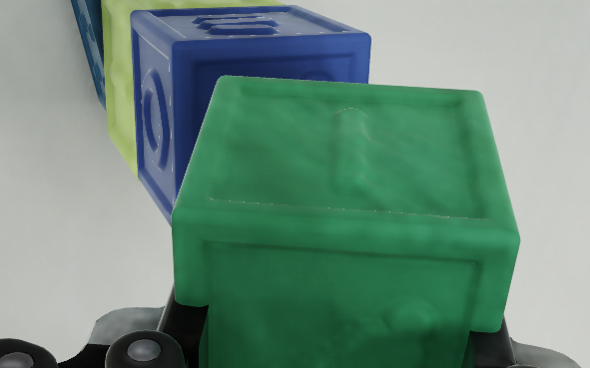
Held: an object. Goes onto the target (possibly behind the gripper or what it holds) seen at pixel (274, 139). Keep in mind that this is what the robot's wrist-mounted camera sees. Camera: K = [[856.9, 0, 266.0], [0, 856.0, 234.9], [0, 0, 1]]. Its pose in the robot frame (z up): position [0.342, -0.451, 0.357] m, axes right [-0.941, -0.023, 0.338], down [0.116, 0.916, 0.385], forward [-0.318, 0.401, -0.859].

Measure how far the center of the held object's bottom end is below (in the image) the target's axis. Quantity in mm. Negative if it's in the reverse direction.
-0.1
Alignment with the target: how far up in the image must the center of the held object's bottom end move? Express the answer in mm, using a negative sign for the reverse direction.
-0.1
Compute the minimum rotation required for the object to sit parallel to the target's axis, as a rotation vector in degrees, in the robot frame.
[11, -25, 0]
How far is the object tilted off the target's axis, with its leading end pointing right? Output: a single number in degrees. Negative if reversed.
25
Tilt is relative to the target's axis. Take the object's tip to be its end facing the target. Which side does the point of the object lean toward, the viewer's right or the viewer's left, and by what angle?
The viewer's right, 25°
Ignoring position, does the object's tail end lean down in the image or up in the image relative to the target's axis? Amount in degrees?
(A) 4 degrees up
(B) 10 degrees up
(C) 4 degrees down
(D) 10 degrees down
D
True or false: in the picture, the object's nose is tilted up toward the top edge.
True
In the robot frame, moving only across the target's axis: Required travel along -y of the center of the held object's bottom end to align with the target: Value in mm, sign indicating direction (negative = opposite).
-0.1
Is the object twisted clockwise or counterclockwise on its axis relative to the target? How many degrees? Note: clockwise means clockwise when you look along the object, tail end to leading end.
1 degree counterclockwise
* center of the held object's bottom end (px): (340, 192)
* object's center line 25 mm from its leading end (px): (337, 257)
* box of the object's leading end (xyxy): [217, 71, 484, 297]
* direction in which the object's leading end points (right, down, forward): [0.09, -0.56, 0.82]
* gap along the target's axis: 41.2 mm
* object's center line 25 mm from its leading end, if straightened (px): (392, 235)
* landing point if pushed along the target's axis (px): (275, 138)
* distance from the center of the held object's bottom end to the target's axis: 0.2 mm
